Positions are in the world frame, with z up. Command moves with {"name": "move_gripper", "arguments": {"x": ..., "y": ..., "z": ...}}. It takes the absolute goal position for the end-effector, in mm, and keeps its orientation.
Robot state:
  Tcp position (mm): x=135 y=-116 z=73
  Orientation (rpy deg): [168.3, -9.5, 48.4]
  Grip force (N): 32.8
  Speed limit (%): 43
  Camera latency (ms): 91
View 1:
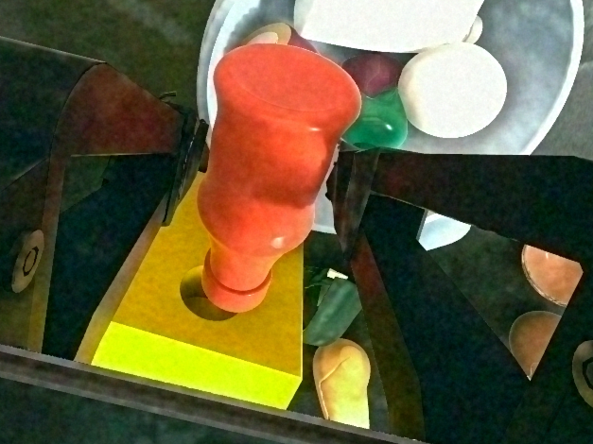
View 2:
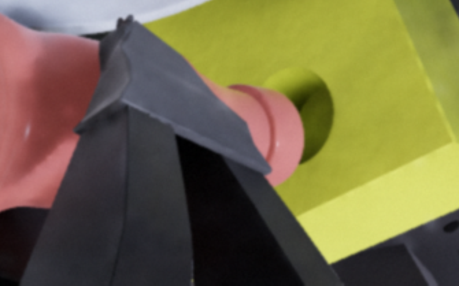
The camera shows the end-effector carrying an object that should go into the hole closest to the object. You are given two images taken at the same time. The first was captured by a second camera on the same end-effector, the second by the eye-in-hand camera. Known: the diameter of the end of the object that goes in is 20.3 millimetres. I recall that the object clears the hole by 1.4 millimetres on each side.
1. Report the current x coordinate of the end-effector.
135 mm
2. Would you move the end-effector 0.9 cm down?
{"name": "move_gripper", "arguments": {"x": 135, "y": -116, "z": 64}}
